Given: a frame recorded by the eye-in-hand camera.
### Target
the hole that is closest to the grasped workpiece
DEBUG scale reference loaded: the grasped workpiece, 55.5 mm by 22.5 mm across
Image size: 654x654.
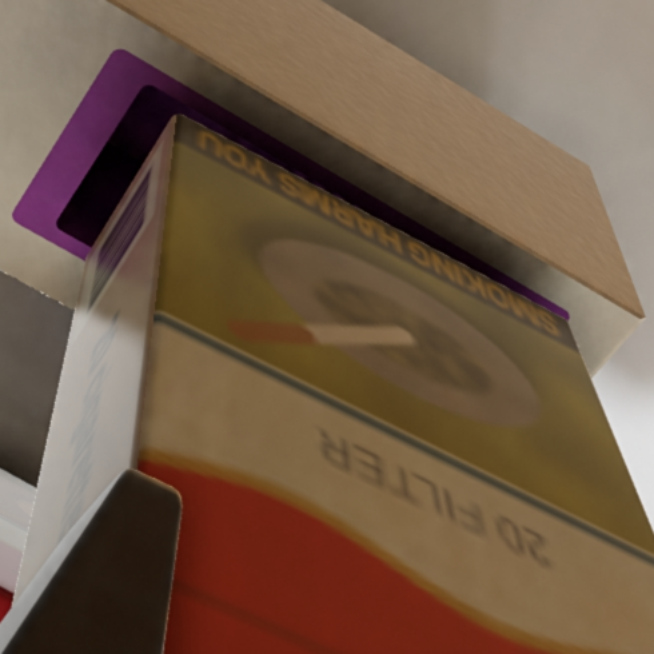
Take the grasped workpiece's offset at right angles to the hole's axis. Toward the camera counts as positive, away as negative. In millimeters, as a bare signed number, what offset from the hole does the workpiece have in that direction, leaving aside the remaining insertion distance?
1
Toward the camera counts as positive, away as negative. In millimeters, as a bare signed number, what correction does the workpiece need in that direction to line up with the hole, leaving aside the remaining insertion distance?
-1
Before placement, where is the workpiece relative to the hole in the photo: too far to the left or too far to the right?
It's too far to the right.
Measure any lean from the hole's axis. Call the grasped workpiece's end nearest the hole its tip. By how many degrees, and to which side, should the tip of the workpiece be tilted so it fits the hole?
4° to the right
